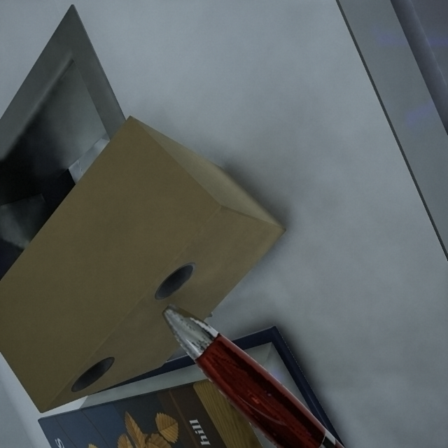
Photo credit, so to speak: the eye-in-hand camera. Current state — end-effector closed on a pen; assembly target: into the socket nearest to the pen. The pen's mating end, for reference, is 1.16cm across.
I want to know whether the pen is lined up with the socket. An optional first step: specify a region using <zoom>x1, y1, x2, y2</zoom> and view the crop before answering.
<zoom>50, 210, 280, 440</zoom>
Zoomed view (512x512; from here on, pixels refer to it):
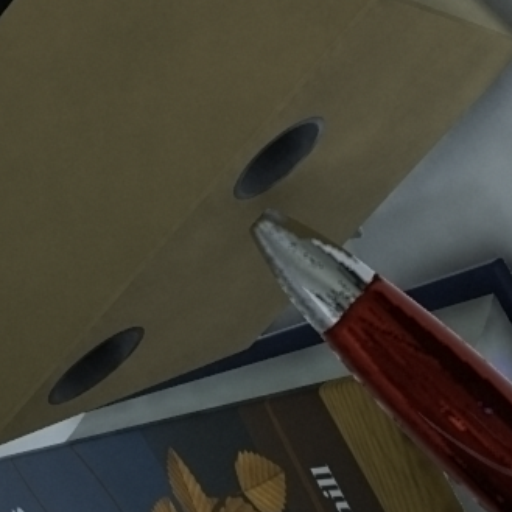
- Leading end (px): (258, 218)
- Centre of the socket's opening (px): (280, 158)
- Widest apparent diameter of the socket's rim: 101 px
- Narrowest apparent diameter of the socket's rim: 32 px
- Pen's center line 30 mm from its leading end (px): (437, 388)
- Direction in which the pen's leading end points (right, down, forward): [-0.73, -0.68, 0.05]
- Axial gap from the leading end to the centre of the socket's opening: 3.7 mm
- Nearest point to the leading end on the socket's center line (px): (299, 179)
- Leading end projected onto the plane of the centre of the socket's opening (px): (239, 196)
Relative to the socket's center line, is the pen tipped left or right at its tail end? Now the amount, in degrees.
Right, 6 deg
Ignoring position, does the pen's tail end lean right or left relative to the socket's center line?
Right
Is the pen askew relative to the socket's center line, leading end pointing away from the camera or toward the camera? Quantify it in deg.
Toward, 16 deg
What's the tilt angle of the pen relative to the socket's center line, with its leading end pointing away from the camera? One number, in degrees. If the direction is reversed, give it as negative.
-16
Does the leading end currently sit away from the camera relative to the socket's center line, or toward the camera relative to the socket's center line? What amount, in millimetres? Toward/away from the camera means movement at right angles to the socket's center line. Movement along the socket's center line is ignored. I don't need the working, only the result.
Away, 0.7 mm
